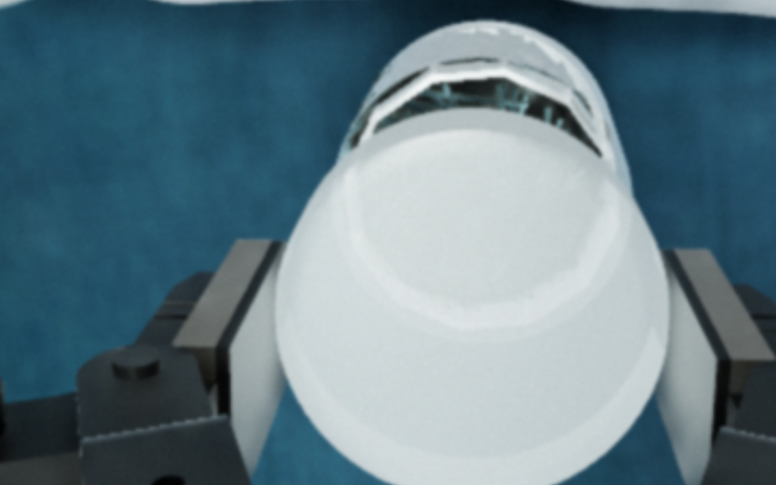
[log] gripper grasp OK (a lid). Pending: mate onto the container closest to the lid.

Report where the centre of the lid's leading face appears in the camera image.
[471, 288]

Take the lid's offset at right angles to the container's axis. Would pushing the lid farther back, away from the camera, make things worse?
Yes

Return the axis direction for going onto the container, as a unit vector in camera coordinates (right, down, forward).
[0.06, -0.23, 0.97]

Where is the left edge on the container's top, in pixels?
[343, 190]

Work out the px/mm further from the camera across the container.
5.5

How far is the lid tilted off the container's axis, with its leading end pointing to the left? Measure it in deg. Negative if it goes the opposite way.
2

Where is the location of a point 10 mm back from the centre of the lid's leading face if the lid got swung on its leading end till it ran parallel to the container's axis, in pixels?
[469, 319]

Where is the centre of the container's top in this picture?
[481, 202]

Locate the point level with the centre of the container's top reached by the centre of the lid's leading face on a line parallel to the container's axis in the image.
[478, 219]

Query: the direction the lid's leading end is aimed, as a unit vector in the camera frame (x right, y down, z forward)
[0.02, -0.17, 0.98]

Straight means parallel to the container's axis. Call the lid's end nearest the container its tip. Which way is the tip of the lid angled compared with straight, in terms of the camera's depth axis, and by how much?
Away from the camera, 3°

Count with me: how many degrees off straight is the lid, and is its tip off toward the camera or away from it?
3 degrees, away from the camera.

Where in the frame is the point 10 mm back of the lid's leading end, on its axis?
[471, 315]
